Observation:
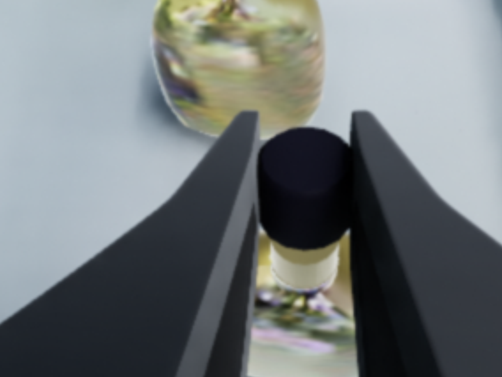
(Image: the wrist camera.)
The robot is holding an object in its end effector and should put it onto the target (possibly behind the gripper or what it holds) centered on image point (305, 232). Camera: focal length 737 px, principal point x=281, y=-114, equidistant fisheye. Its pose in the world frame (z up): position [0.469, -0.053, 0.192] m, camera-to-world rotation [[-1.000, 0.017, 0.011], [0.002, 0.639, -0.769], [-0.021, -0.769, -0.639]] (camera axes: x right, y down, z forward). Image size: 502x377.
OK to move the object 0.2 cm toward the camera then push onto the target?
Not yet. Swing the object's top 13° toward the camera, pivoting on its leading end. Then make that move, and slide it straight on.

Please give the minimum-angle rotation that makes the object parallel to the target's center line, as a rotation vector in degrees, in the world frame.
[-13, 0, 0]

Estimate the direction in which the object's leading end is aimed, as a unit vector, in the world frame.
[0.01, 0.22, -0.97]
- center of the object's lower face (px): x=305, y=214
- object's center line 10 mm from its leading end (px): x=306, y=175
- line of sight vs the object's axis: 38°
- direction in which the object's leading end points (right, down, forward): [0.01, 0.89, 0.45]
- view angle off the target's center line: 23°
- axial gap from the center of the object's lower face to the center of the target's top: 0.3 cm
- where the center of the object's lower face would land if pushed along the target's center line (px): x=305, y=222
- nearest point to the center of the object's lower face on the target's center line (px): x=305, y=225
